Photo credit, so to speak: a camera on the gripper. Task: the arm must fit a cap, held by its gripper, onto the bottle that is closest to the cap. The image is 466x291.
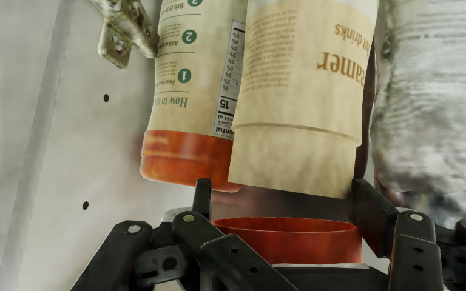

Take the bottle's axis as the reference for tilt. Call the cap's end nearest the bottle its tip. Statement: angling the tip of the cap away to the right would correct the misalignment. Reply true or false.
true
